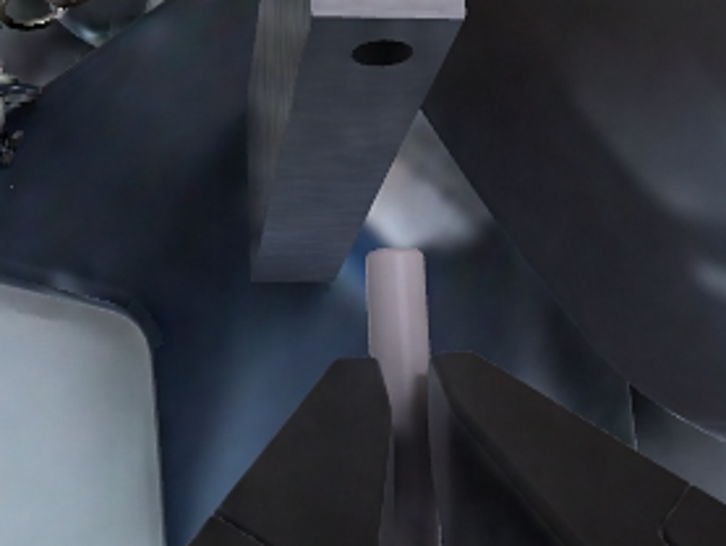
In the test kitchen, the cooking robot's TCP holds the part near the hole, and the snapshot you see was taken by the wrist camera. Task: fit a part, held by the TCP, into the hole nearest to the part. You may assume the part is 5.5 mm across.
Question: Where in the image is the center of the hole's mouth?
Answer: [382, 53]
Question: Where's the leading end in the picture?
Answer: [394, 251]
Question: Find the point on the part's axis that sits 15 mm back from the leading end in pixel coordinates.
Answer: [402, 409]
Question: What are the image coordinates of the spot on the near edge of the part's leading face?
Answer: [393, 246]
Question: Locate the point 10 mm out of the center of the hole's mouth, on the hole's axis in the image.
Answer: [387, 148]
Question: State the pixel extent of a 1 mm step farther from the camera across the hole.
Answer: 4.2
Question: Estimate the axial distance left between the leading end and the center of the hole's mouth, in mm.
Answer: 20
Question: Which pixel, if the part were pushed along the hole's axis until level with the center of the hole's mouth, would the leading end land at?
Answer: [382, 60]
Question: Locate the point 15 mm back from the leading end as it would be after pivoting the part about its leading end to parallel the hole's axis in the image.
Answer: [403, 408]
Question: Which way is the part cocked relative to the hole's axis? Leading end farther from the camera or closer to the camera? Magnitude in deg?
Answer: 4° closer
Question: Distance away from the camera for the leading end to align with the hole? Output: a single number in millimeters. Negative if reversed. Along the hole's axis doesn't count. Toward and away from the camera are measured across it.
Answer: -2
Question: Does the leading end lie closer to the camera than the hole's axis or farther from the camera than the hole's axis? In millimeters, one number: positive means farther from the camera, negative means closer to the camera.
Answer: 2
